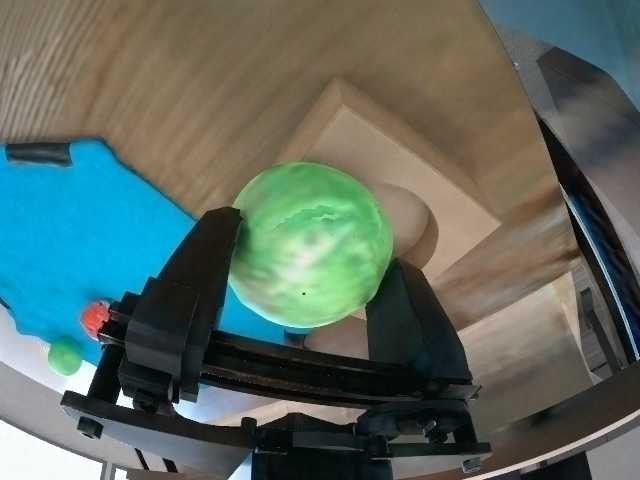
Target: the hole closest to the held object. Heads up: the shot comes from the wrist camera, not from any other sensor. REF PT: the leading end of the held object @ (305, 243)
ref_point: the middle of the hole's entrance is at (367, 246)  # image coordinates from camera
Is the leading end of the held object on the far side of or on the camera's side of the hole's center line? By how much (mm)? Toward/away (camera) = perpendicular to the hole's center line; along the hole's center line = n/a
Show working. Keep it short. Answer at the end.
Leading end at (305, 243), hole at (367, 246)
Gap along the axis ≈ 11.4 mm
Pushed straight in, it lands at (306, 222)
Its miss has a component of 28.7 px towards the camera
Scale that way ≈ 1.78 px/mm
Offset = 28.7 / 1.78 = 16.1 mm
Final answer: camera's side, 16.1 mm
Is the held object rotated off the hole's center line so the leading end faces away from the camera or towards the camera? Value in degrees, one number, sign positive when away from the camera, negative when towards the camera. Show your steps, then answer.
If it were straight, the held object would be seen about 44° from end-on
It's seen about 35° from end-on
Its rear end leans 44 - 35 = 9° towards the camera, so its leading end points away from the camera
Final answer: 9
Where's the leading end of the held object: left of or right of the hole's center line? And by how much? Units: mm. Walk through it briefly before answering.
Leading end at (305, 243), hole at (367, 246)
Gap along the axis ≈ 11.4 mm
Pushed straight in, it lands at (306, 222)
Its miss has a component of 58.9 px left
Scale that way ≈ 2.44 px/mm
Offset = 58.9 / 2.44 = 24.1 mm
Final answer: left, 24.1 mm
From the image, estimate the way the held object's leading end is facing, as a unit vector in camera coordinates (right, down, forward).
[-0.04, -0.57, 0.82]
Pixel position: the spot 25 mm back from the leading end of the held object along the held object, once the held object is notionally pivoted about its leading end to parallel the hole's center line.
(304, 298)
